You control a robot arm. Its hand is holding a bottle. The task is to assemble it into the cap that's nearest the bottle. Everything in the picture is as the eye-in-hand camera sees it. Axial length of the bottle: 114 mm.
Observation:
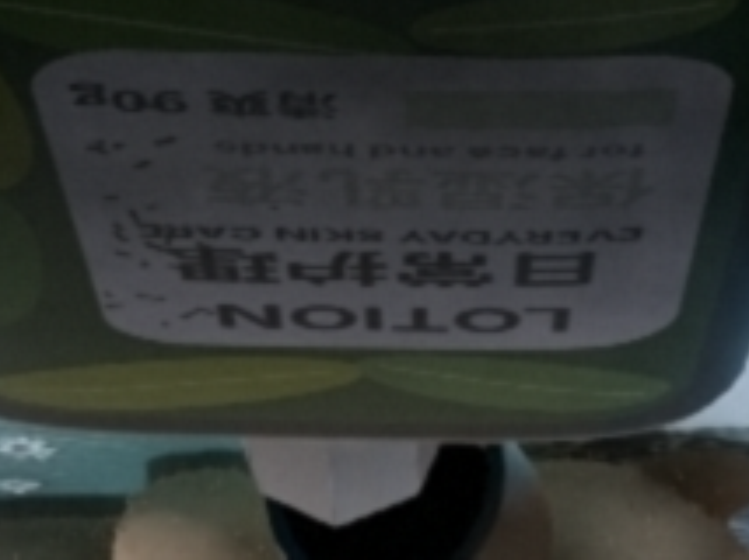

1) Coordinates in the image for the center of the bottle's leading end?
x=342, y=411

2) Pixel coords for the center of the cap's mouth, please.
x=383, y=475

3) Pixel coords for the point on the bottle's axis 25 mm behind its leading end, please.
x=331, y=300

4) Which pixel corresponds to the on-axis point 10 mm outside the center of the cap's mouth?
x=356, y=444

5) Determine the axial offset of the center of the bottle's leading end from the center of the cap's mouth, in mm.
27.3

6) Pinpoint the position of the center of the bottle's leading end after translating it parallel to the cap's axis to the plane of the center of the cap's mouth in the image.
x=417, y=498

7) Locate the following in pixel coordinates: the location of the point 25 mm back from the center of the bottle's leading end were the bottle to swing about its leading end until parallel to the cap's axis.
x=255, y=312

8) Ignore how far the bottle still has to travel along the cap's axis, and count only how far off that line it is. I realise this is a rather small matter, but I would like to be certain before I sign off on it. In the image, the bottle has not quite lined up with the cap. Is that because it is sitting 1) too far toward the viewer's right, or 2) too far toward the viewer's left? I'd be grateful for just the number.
1

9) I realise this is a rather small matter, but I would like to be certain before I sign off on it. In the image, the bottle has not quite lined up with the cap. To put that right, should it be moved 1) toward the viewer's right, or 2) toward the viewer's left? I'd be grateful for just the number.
2

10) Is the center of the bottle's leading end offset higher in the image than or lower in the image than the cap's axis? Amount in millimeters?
2.1 mm lower

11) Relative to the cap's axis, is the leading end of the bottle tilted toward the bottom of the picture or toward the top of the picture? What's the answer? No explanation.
Down

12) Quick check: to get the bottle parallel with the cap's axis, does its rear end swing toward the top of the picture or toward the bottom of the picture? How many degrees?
2 deg down
